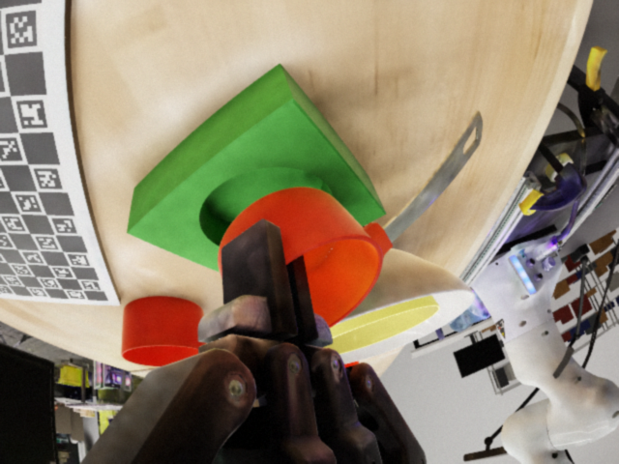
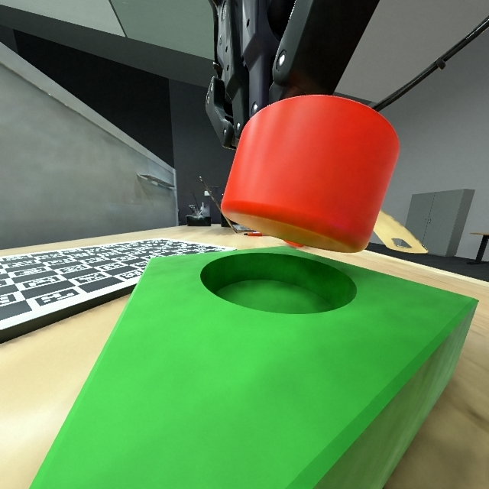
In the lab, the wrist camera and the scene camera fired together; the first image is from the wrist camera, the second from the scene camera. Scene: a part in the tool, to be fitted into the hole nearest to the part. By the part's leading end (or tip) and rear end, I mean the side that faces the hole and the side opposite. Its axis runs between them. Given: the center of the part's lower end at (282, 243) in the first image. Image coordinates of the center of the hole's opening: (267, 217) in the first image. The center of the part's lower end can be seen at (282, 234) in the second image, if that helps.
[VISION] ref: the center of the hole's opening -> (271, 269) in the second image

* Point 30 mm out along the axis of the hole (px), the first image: (278, 272)
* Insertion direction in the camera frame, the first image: [-0.22, -0.81, 0.54]
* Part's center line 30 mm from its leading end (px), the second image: (302, 173)
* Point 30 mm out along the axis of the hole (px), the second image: (275, 205)
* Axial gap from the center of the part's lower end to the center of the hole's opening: 17 mm
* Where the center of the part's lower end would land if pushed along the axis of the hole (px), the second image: (279, 268)
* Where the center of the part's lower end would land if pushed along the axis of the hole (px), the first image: (276, 214)

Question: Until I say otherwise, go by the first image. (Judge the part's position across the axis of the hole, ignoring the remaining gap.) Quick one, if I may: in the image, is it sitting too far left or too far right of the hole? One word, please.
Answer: right

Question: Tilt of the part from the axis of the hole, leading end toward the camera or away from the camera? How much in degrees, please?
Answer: Away, 11°

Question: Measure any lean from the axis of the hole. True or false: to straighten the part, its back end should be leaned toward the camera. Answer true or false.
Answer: false

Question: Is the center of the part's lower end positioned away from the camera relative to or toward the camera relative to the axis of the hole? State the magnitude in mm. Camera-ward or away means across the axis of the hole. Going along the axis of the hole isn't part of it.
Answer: Toward, 1 mm

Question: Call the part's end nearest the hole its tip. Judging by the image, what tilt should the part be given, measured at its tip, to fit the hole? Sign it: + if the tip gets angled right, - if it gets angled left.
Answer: 16°

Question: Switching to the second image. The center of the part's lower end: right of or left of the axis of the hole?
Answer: Right

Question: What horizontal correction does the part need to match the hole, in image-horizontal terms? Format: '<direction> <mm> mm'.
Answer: left 4 mm

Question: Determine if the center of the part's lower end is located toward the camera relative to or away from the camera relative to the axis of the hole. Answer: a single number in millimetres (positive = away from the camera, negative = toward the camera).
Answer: +2

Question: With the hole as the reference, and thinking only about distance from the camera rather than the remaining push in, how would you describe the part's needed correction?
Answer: Closer to the camera

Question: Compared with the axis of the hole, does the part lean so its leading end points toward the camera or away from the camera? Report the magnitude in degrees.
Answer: Toward, 13°

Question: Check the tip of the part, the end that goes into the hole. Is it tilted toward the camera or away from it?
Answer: Toward the camera
